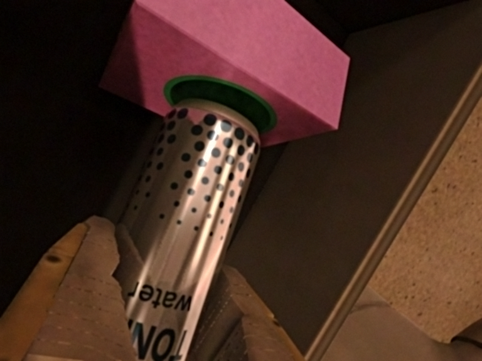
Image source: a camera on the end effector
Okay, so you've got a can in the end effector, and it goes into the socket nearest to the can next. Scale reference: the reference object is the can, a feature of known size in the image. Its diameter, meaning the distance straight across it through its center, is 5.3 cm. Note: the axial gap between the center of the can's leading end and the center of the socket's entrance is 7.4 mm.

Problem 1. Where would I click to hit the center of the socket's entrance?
(220, 110)
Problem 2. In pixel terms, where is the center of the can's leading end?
(218, 122)
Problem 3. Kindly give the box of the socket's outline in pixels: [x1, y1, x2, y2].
[170, 79, 270, 132]
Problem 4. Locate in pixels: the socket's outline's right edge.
(268, 125)
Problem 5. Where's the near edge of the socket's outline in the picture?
(227, 84)
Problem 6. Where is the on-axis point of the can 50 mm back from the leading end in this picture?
(184, 210)
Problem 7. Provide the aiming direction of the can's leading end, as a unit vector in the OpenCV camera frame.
[0.32, -0.92, 0.24]
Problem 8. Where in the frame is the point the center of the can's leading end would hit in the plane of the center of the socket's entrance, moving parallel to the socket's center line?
(221, 110)
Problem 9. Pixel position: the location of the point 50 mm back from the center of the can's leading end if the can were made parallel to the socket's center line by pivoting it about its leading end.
(193, 212)
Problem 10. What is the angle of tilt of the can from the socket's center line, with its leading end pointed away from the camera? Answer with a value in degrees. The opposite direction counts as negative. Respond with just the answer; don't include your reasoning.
+1
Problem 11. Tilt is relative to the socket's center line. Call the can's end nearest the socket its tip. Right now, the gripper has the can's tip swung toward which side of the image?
Right
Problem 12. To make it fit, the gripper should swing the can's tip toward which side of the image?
Left
